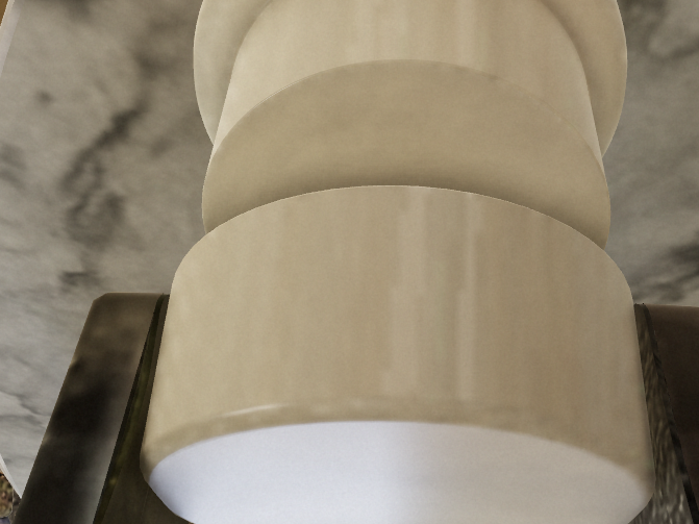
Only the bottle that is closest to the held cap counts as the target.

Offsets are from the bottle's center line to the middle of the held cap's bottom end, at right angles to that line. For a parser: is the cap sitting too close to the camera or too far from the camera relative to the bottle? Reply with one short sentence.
It is too far from the camera.
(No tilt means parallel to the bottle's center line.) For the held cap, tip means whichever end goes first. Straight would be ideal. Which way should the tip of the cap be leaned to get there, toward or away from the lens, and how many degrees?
Away from the lens, 10°
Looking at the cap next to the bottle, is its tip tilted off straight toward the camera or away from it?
Its tip is tilted off toward the camera.
